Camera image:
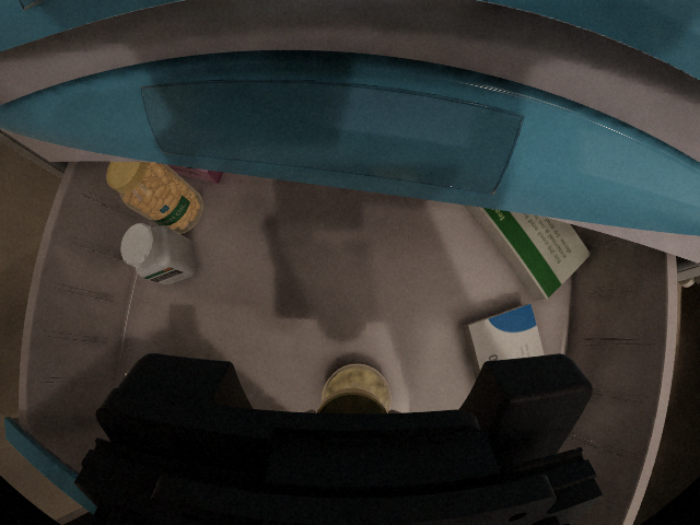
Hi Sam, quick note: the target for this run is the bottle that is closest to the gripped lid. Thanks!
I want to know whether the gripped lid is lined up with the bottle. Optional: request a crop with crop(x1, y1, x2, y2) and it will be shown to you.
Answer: crop(260, 370, 380, 490)
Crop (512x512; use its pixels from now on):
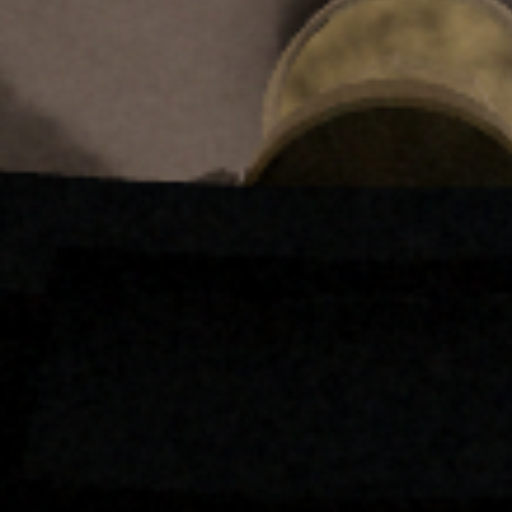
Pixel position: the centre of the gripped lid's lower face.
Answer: (392, 224)
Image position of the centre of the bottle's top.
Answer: (405, 163)
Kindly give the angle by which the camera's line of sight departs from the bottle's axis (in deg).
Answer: 13 degrees
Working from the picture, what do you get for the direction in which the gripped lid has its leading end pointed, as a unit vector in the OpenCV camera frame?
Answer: [-0.01, 0.16, 0.99]
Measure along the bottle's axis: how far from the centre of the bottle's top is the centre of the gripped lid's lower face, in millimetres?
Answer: Hard to tell when looking along the axis: probably 21 to 43 mm. A look from the side would settle it.
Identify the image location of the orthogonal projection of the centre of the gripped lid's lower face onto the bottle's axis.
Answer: (392, 227)
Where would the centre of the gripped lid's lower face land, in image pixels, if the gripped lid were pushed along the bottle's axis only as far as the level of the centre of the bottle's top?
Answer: (404, 160)
